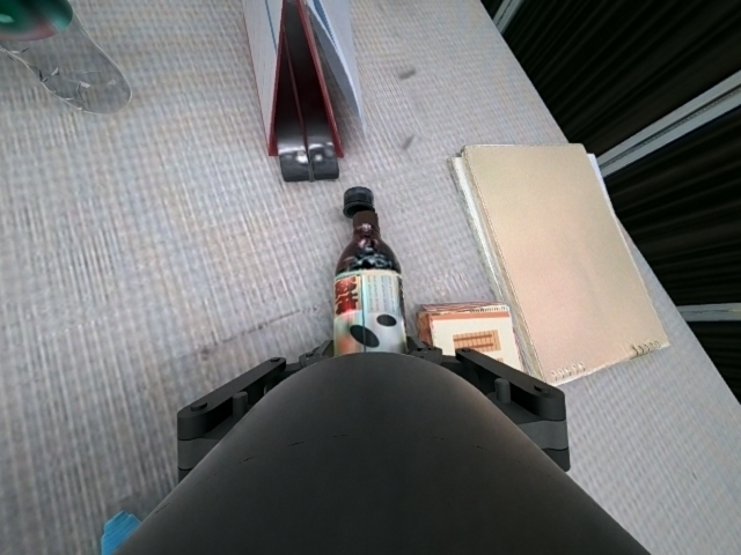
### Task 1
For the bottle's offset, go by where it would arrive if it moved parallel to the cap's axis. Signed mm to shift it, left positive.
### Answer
6.0 mm
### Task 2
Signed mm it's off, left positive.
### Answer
-6.0 mm
